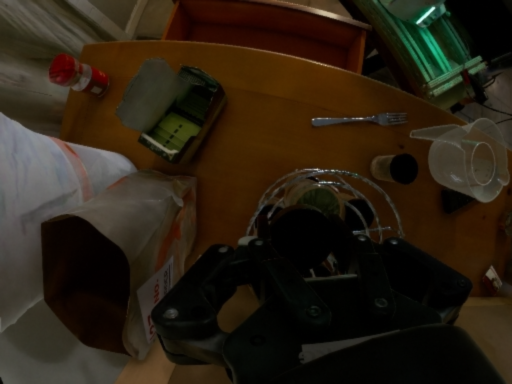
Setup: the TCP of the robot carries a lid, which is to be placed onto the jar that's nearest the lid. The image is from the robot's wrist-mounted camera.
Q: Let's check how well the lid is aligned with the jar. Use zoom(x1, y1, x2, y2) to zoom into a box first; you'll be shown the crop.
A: zoom(210, 140, 370, 300)
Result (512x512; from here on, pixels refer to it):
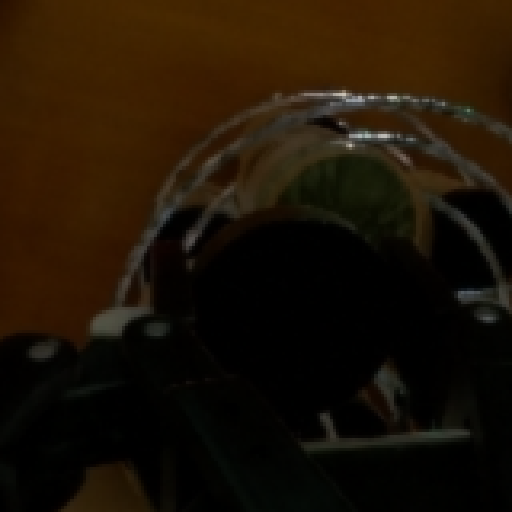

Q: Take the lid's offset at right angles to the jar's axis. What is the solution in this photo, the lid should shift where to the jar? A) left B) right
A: B

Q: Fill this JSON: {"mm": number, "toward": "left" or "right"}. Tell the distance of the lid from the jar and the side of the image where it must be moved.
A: {"mm": 15.9, "toward": "right"}

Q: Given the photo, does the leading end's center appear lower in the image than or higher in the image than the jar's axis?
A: lower

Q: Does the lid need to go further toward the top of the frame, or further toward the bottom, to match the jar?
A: Further toward the top

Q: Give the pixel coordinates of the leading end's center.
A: (285, 304)

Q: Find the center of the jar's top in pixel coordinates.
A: (341, 229)

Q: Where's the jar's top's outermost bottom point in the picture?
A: (338, 303)

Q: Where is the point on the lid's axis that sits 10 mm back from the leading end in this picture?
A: (293, 321)

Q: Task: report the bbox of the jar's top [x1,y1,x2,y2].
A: [266, 153, 414, 303]

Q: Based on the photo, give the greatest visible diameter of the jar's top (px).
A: 152 px

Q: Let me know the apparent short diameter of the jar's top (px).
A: 144 px

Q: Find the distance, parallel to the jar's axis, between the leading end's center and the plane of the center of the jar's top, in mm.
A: Can't tell exactly from this far: probably 4 to 24 mm. A closer look would help.

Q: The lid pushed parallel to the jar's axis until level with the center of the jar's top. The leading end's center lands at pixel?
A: (275, 280)

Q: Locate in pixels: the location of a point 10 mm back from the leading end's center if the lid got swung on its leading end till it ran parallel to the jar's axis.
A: (290, 318)
